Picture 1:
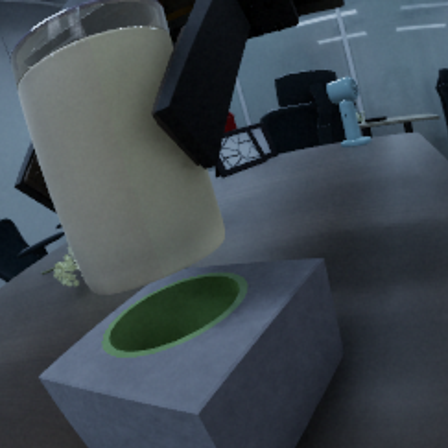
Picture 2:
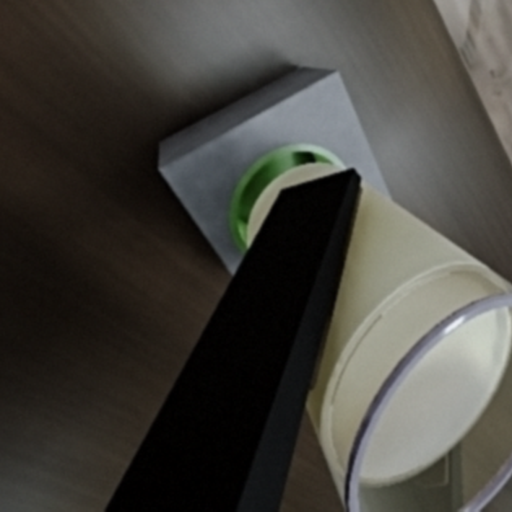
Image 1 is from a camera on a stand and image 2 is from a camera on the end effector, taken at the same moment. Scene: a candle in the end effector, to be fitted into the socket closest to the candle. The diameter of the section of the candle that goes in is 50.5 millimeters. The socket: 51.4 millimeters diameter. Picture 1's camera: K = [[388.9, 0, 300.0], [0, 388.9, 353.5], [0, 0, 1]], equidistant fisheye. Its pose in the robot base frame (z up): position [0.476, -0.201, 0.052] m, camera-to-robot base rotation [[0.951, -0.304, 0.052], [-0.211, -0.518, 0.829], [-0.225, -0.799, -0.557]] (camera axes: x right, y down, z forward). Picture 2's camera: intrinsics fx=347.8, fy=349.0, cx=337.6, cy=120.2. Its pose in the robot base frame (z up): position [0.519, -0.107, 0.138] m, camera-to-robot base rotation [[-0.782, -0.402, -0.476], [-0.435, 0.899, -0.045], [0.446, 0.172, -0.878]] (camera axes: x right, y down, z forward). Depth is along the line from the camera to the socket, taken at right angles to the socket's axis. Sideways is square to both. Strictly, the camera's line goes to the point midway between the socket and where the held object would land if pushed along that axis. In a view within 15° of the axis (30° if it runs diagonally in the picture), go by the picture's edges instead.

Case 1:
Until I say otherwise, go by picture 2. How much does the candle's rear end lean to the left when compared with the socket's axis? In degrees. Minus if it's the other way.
1
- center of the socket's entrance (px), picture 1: (172, 309)
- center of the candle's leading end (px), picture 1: (157, 261)
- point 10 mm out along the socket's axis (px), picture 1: (162, 285)
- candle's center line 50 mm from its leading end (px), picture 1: (110, 122)
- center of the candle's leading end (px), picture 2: (309, 221)
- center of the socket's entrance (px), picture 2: (296, 207)
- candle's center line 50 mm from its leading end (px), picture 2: (375, 304)
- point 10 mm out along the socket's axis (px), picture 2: (304, 216)
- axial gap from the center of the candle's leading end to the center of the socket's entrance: 19 mm
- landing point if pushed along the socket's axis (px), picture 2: (293, 203)
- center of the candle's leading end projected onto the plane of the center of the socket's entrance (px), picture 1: (177, 308)
